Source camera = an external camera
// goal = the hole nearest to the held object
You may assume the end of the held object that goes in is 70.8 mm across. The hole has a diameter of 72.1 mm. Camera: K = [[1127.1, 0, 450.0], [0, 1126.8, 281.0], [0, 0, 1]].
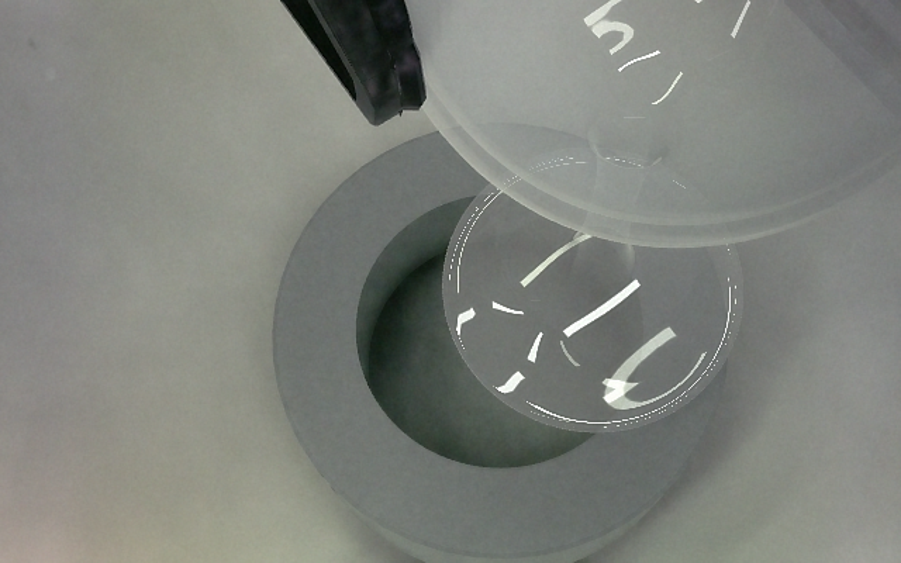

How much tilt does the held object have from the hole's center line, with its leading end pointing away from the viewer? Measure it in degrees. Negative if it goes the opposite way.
0
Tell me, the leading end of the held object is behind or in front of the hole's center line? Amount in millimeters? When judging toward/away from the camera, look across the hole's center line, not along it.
7.6 mm behind
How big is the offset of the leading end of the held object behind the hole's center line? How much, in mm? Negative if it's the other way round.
+7.6
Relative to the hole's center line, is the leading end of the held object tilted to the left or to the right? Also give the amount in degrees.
0 degrees
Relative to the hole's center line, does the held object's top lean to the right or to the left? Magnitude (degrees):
0 degrees
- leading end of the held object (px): (591, 288)
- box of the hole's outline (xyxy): [355, 194, 642, 467]
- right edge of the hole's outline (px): (642, 347)
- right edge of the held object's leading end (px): (739, 310)
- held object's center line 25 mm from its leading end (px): (600, 251)
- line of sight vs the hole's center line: 18 degrees
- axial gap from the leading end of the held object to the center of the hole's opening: 15.6 mm
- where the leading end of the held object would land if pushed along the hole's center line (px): (585, 309)
